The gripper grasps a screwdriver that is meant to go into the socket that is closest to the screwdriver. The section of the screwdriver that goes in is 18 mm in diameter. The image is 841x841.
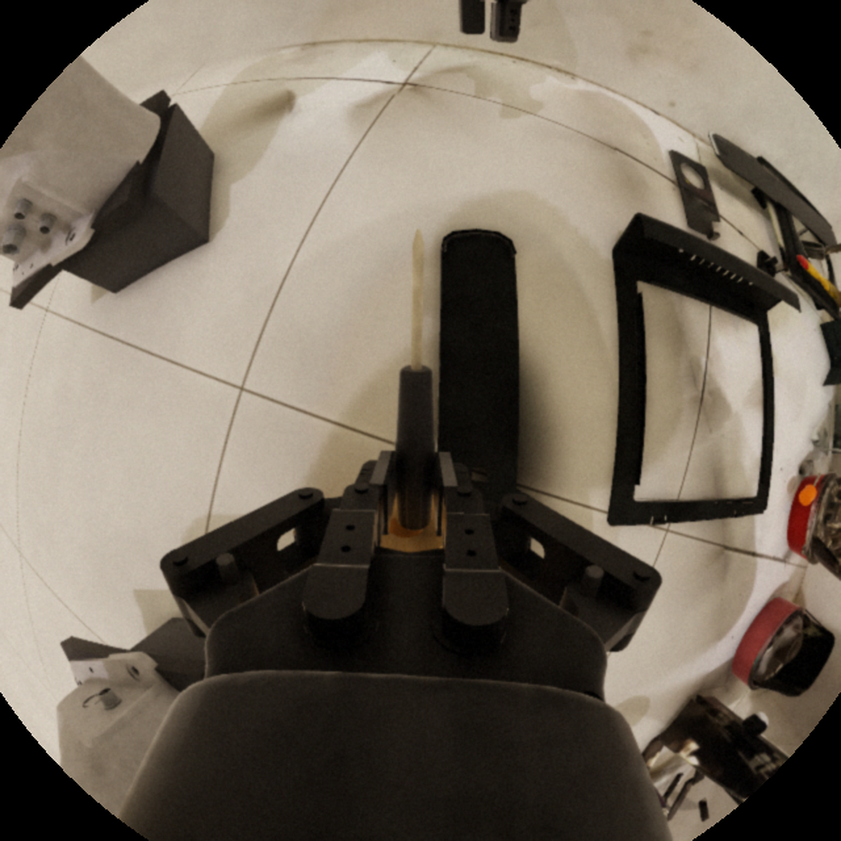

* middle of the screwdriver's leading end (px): (414, 521)
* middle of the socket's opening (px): (405, 526)
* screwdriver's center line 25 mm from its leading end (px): (414, 484)
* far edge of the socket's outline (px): (405, 515)
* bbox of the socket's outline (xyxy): [387, 515, 423, 537]
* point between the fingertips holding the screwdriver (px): (414, 477)
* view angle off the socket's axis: 52.5°
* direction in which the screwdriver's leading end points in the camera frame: [-0.02, 0.89, 0.46]
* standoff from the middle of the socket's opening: 2.8 mm
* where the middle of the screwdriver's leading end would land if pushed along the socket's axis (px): (414, 526)
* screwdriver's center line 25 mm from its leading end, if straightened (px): (415, 480)
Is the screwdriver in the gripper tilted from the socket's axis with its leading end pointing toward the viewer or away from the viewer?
away
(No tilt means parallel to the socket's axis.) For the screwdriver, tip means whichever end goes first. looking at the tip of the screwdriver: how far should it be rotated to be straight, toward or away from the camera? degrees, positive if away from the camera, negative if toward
-7.4°
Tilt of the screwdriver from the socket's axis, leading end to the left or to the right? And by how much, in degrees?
1.2° right
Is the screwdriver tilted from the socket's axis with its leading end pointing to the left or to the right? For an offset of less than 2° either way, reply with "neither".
neither
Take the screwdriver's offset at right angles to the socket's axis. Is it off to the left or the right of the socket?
right
